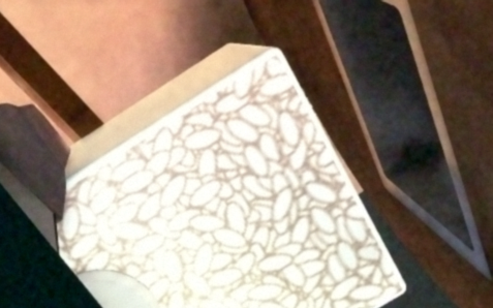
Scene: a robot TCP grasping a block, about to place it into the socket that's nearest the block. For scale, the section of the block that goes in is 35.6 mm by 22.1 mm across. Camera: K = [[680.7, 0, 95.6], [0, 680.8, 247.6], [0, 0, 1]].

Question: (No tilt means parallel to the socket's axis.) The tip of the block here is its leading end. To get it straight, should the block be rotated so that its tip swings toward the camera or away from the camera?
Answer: Toward the camera
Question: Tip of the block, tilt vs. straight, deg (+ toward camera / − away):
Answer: -2°
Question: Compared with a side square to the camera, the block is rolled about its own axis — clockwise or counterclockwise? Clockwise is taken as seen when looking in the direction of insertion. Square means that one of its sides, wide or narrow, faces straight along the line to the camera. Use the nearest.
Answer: Clockwise
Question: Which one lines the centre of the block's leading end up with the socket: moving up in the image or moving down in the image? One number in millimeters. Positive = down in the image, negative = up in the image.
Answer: -0.5
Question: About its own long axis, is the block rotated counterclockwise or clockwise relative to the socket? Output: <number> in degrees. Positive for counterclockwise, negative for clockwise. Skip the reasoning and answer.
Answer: 15
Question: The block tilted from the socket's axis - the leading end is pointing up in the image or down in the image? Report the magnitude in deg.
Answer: Up, 2 degrees
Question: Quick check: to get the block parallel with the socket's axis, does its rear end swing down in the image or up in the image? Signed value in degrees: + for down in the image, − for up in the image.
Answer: -2
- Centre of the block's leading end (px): (316,158)
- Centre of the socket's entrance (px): (390,110)
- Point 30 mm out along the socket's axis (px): (189,227)
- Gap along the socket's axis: 10.9 mm
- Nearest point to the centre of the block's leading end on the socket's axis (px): (314,154)
